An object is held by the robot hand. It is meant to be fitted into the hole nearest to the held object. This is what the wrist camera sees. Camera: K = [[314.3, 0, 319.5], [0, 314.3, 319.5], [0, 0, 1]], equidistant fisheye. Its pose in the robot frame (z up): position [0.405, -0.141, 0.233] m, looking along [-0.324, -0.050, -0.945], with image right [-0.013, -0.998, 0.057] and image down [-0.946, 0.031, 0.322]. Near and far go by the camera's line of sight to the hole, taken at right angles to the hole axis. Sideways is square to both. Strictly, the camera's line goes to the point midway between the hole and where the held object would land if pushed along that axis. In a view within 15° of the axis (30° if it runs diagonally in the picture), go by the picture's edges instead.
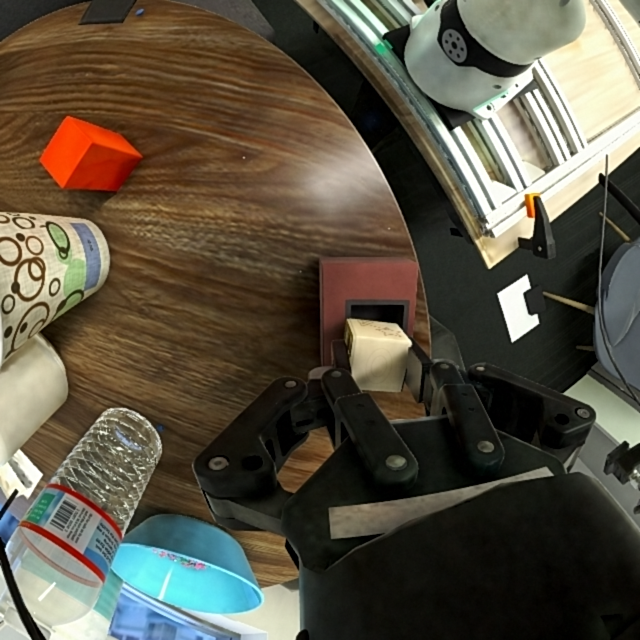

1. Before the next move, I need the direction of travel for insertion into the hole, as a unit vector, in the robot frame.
[0.00, 0.00, -1.00]

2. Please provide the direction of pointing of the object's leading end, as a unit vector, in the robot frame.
[0.01, -0.03, -1.00]
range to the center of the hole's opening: 18.6 cm
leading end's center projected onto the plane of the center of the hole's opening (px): [368, 342]

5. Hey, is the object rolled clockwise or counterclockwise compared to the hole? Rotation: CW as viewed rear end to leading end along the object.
clockwise

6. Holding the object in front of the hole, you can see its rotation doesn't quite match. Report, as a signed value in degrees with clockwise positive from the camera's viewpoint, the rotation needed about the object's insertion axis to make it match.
-6 degrees
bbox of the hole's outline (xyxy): [349, 303, 404, 356]

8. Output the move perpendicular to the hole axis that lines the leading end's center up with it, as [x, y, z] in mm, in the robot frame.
[7.8, -5.0, 0.0]
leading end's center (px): [368, 344]
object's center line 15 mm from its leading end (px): [373, 355]

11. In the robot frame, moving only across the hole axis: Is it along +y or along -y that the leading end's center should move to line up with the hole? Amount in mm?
5.0 mm -y

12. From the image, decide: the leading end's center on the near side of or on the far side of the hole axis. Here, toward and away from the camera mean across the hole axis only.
far side

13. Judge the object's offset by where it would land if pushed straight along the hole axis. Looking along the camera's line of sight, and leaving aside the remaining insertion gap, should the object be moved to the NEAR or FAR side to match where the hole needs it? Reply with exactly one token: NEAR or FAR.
NEAR
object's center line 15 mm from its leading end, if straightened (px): [374, 354]
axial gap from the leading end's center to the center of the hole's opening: 1.9 mm
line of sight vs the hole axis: 25°

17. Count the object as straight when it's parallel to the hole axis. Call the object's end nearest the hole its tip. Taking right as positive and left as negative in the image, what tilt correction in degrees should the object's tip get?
-2°

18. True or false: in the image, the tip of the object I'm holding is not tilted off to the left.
True

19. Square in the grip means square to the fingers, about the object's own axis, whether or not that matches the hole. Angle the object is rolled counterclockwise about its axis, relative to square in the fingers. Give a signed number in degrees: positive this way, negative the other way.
-8
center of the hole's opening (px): [377, 330]

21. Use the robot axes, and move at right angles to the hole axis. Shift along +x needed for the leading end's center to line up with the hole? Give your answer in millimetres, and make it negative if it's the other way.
7.8
